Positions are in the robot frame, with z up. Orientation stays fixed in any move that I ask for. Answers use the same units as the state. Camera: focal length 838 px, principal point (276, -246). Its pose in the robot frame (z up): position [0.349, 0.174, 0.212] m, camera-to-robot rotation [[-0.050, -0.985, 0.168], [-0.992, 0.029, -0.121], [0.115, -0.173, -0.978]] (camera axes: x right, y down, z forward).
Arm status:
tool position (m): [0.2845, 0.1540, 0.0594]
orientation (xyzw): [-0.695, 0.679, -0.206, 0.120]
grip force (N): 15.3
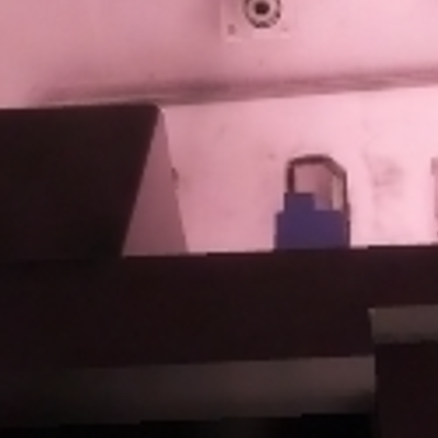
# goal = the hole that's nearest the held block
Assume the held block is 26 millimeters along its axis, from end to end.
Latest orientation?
[-0.695, 0.679, -0.206, 0.120]

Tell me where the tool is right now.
[0.2845, 0.1540, 0.0594]

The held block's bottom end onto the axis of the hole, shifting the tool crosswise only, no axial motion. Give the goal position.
[0.2801, 0.1479, 0.0594]

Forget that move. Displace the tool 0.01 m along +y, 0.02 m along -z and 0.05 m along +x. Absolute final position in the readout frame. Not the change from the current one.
[0.3345, 0.1640, 0.0394]
